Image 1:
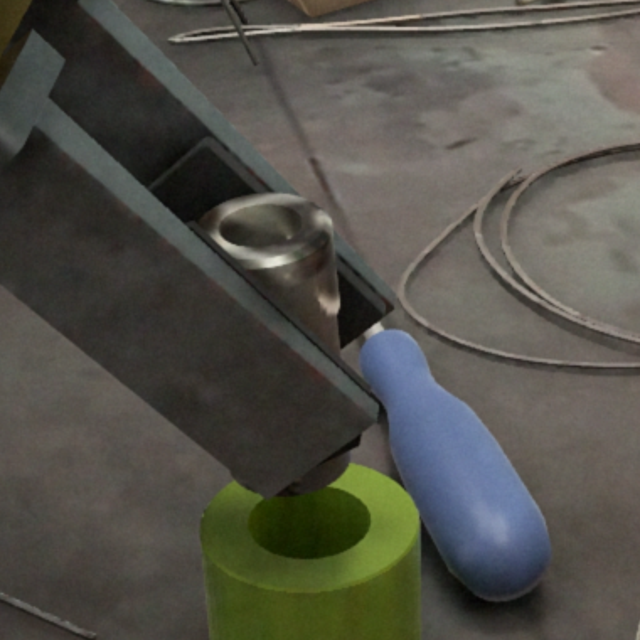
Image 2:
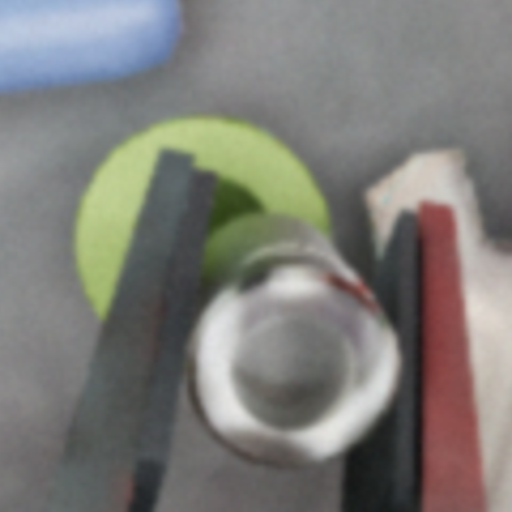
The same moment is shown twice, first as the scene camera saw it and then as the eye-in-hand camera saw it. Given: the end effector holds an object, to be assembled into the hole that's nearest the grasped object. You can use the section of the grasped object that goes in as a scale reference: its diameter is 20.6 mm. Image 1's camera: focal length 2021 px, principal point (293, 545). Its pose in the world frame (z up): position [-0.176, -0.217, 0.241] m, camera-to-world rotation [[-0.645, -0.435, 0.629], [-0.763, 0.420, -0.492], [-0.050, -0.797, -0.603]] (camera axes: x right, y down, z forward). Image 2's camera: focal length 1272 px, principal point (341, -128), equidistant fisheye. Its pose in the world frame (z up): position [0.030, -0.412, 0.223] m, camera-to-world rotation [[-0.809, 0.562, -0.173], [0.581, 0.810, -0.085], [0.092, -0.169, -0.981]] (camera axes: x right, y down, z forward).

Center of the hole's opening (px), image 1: (309, 521)
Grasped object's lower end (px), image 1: (289, 458)
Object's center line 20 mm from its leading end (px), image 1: (277, 358)
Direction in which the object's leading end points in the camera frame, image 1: [0.09, 0.77, 0.63]
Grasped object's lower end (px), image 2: (268, 285)
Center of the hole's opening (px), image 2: (202, 244)
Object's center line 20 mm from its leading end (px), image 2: (279, 318)
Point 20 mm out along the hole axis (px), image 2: (200, 262)
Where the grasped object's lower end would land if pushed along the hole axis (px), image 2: (263, 265)
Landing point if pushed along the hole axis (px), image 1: (295, 554)
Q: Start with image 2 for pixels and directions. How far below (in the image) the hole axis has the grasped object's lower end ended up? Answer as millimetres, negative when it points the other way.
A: 3.1
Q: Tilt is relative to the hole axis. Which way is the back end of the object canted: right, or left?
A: It's canted right.
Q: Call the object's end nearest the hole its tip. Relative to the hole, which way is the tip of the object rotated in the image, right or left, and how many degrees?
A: Left, 2 degrees
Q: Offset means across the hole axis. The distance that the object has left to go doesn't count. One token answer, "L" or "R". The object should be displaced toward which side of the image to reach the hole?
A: L
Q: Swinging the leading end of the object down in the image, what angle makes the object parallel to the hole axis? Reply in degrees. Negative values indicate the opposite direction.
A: 3
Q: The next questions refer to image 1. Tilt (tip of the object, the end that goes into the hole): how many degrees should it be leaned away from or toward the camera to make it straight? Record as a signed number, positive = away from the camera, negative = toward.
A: -2°
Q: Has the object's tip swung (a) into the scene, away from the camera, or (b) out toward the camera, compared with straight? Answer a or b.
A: a
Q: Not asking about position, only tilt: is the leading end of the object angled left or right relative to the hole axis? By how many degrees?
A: 3° right
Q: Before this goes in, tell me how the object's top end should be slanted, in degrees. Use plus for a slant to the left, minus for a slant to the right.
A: -3°
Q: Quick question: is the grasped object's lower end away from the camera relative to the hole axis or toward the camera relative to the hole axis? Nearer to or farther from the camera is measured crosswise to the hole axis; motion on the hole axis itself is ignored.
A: Toward
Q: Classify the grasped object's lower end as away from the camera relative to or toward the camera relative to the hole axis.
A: Toward
